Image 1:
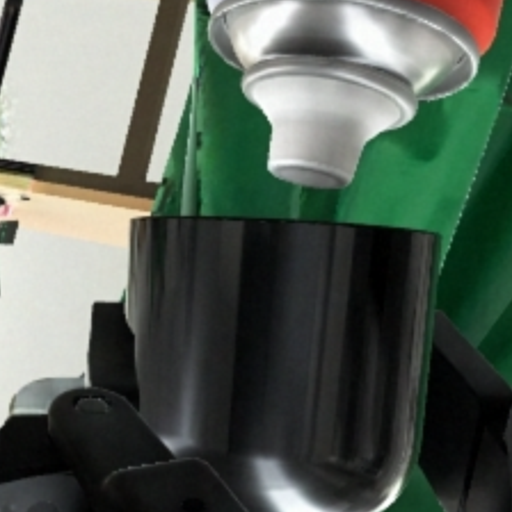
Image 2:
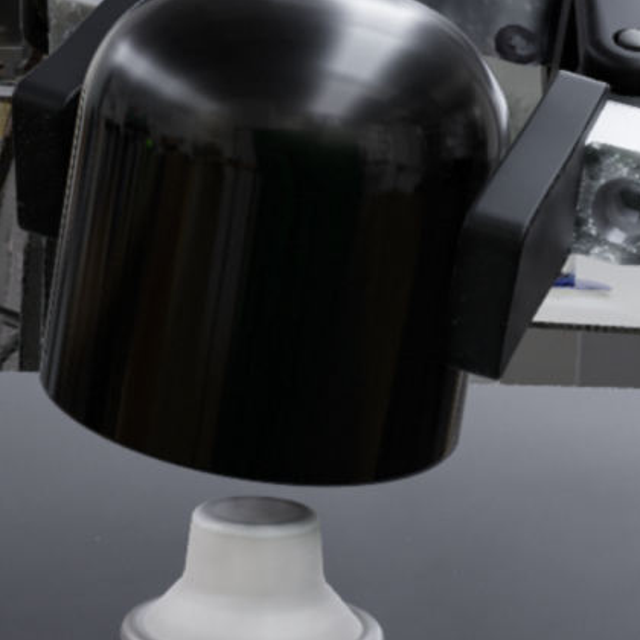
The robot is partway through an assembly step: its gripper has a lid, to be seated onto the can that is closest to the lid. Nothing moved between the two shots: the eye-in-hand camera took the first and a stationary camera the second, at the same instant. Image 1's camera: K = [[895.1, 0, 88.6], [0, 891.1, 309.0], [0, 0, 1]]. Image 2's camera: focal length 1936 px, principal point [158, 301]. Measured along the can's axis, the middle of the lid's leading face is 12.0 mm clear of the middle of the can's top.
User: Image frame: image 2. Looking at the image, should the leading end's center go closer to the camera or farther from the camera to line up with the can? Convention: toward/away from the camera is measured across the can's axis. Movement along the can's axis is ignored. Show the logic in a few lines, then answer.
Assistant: Image 2: leading end at [248, 397], can at [255, 509]
Image 1: leading end at [280, 227], can at [308, 178]
Let g be the gap along the axis, d the offset away from image 2's camera, and s the offset to the right in image 2
s ≈ -1.3 mm
In image 2 it looks 14.1 mm out along the axis: 0.97 g + 0.26 d = 14.1
In image 1 it looks 9.4 mm out along the axis: 0.97 g - 0.24 d - 0.04 s = 9.4
Solving: g = 12.0 mm, d = 9.5 mm
So: Closer

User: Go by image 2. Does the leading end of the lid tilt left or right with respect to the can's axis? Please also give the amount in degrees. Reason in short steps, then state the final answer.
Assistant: Leading end at [248, 397]
30 mm back along its center line: [287, 169]
If it were straight, that would be at [255, 160]
The difference has a component of 31.6 px right
At about 8.16 px/mm, that's 31.6 / 8.16 = 3.9 mm
Its back end leans asin(3.9 / 30) = 7° that way, so its leading end points left
So: Left, 7°

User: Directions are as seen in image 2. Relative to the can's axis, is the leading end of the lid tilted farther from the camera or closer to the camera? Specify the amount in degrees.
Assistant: Farther, 9°
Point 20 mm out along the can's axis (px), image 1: [284, 281]
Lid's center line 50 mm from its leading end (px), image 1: [260, 505]
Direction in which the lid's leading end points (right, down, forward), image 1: [0.06, -1.00, -0.05]
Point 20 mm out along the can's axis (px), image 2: [260, 349]
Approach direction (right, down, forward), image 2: [-0.02, 0.99, 0.16]
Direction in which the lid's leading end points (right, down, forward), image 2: [-0.14, 0.94, 0.31]
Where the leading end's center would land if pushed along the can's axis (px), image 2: [245, 489]
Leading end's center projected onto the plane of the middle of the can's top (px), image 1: [295, 162]
